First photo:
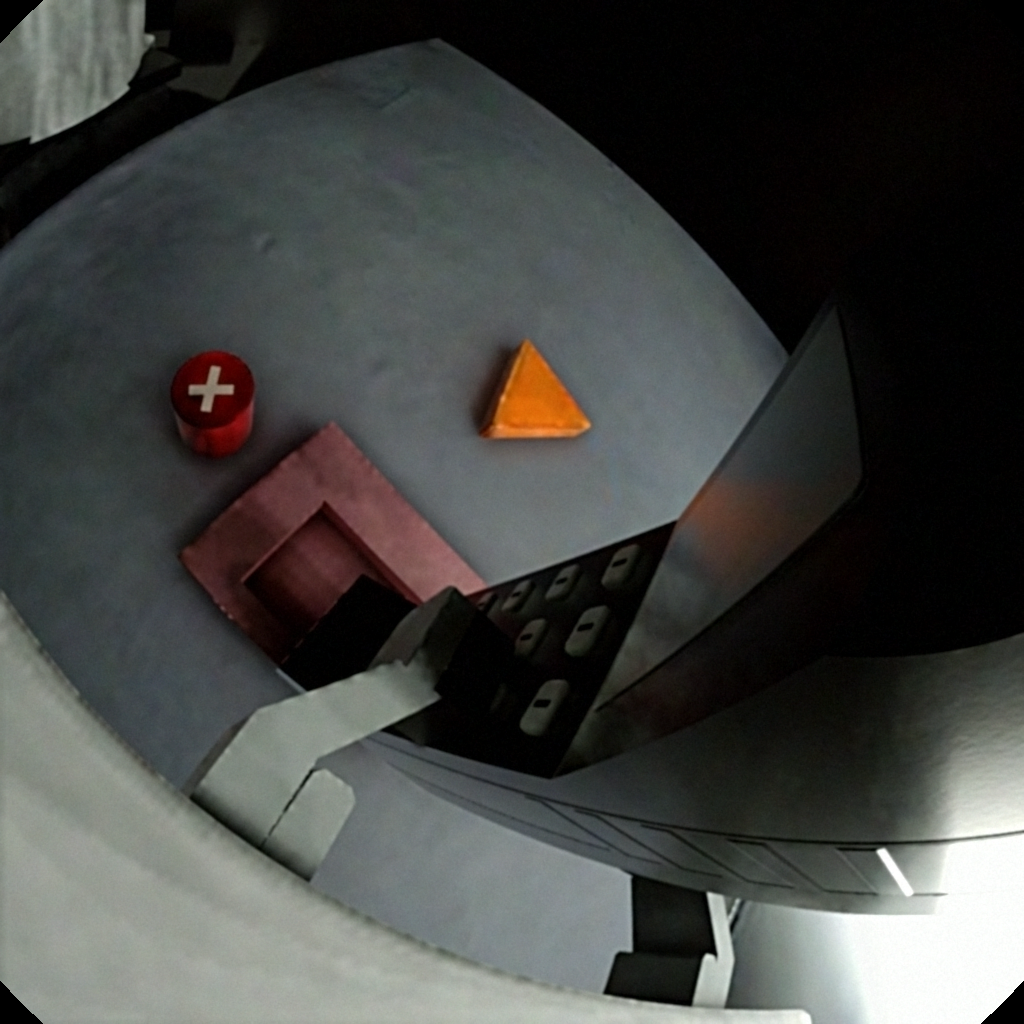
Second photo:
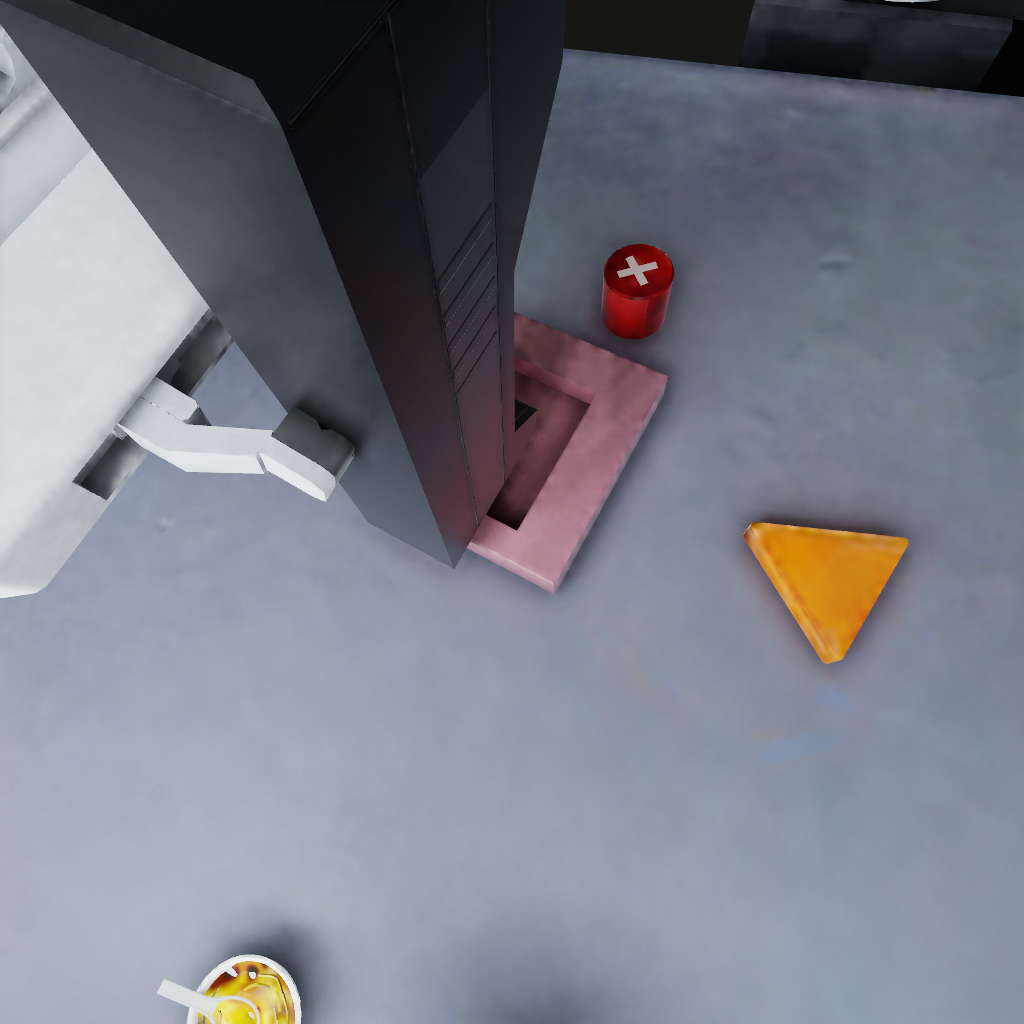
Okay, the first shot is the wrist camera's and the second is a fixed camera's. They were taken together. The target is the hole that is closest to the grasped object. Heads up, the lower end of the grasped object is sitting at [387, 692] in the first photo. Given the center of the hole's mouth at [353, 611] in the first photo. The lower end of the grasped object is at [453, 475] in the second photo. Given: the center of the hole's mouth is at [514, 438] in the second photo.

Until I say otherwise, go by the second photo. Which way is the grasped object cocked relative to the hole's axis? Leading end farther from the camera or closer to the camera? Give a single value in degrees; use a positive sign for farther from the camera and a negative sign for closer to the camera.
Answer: 3
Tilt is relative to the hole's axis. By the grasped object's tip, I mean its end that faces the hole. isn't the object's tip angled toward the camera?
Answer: no
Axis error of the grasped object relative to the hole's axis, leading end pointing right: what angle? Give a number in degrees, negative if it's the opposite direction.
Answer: -4
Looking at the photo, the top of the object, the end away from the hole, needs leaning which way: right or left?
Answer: left
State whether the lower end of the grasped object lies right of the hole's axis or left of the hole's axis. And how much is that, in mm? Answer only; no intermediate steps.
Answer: 29.5 mm left
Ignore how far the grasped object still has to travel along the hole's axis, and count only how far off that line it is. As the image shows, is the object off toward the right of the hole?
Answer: No
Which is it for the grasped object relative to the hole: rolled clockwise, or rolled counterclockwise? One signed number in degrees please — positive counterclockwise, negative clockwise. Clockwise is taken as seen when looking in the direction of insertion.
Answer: 1
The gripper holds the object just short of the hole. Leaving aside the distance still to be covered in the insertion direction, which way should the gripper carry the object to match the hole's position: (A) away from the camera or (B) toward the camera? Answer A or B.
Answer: A
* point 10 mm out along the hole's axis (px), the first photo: [359, 610]
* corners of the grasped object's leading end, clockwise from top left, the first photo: [351, 584], [486, 706], [427, 792], [275, 670]
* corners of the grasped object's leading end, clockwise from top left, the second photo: [452, 389], [535, 430], [454, 569], [368, 522]
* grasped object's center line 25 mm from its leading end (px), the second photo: [448, 452]
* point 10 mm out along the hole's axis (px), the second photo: [512, 428]
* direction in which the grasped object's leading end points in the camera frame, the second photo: [0.00, 0.30, 0.95]
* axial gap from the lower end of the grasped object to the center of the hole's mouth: 3.4 mm
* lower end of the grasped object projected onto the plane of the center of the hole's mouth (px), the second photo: [455, 478]
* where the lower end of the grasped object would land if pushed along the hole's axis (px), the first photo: [385, 691]
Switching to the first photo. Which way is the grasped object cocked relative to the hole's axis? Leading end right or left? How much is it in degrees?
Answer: 3° left
